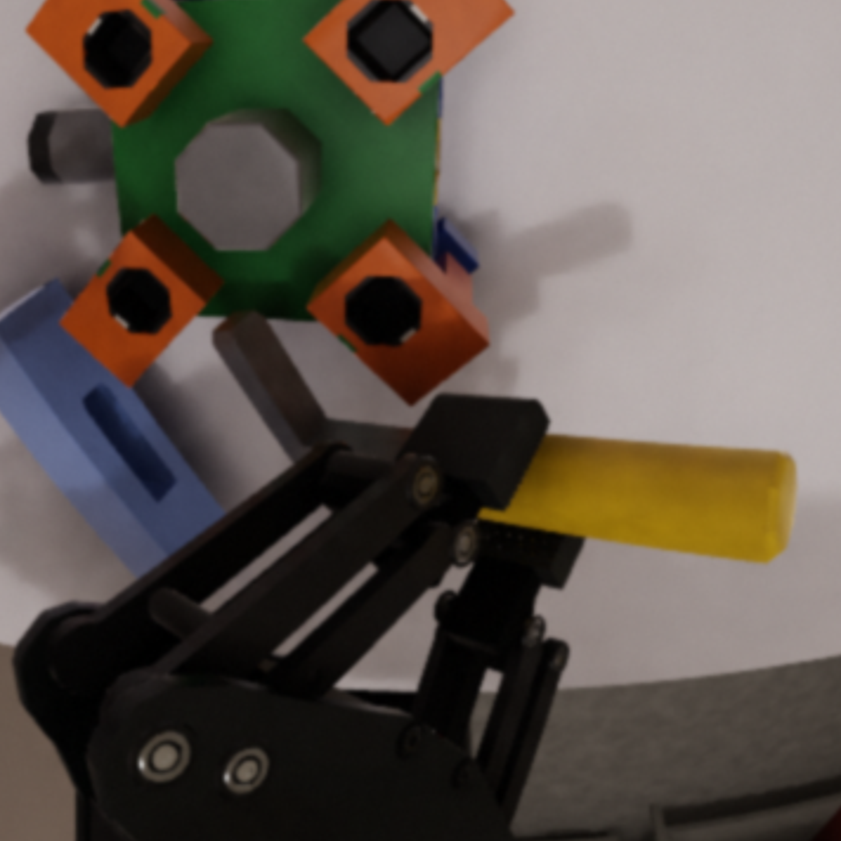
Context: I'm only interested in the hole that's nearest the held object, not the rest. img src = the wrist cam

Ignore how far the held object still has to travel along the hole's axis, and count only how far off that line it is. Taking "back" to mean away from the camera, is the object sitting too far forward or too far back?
too far forward

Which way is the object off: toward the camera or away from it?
Toward the camera, 4.0 mm.

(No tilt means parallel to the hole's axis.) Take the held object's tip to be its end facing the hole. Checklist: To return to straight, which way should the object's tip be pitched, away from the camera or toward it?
The tip should be pitched 5° toward the camera.

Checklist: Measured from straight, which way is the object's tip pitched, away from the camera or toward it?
The tip is pitched 5° away from the camera.

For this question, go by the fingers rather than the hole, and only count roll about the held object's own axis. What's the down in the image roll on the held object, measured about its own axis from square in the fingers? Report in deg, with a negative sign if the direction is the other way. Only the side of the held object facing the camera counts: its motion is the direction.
-6

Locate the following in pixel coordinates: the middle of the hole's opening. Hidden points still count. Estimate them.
(130,443)

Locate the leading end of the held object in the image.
(266,393)

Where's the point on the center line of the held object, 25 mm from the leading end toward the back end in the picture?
(344,400)

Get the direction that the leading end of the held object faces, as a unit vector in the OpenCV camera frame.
[-0.75, 0.00, 0.66]

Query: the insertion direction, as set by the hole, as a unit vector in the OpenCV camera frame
[-0.80, 0.14, 0.59]

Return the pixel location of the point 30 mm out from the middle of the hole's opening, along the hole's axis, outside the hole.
(182,439)

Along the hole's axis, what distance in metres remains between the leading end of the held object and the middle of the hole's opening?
0.0717 m

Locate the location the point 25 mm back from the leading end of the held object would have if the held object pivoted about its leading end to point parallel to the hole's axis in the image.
(351,380)

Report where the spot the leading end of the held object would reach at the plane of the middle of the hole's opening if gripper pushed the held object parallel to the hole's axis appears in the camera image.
(115,414)
